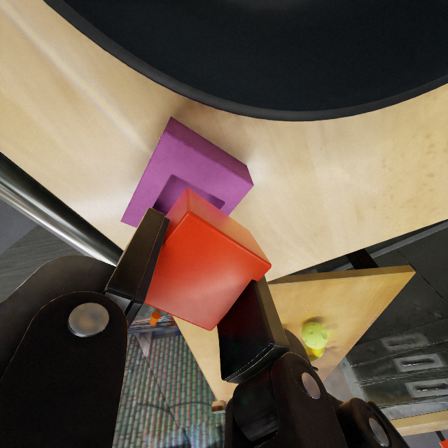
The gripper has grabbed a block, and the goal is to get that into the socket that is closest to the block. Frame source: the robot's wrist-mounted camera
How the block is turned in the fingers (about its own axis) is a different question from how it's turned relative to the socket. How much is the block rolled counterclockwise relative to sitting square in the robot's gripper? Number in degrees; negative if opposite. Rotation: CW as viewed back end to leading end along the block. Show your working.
Across its leading end, its midline runs from (162, 219) to (226, 258)
Square in the fingers, that would run from (160, 222) to (228, 255)
So it's rolled about 6° clockwise
Final answer: -6
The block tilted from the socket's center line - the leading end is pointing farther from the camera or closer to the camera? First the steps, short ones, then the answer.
If it were straight, the block would be seen about 44° from end-on
It's seen about 28° from end-on
Its back end leans 44 - 28 = 16° closer to the camera, so its leading end points farther from the camera
Final answer: farther
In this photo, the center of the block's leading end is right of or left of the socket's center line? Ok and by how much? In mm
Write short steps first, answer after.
Leading end at (196, 240), socket at (185, 210)
Gap along the axis ≈ 36.4 mm
Pushed straight in, it lands at (198, 194)
Its miss has a component of 11.6 px right
Scale that way ≈ 1.79 px/mm
Offset = 11.6 / 1.79 = 6.5 mm
Final answer: 6.5 mm right
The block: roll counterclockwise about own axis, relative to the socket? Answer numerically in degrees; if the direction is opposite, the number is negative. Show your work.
Across its leading end, its midline runs from (162, 219) to (226, 258)
Matched to the socket, that would run from (160, 223) to (229, 255)
So it's rolled about 7° clockwise
Final answer: -7
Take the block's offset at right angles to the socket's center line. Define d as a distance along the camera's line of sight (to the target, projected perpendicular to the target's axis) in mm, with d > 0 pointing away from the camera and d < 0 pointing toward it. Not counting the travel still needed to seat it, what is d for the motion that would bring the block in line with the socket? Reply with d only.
11.7
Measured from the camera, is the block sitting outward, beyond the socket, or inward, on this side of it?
Inward
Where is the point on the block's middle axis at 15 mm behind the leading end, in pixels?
(199, 259)
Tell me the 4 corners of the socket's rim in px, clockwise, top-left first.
(171, 173), (225, 202), (196, 239), (146, 218)
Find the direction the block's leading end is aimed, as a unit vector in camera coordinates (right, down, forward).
[-0.17, -0.40, 0.90]
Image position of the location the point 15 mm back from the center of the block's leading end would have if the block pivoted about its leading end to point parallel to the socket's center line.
(195, 268)
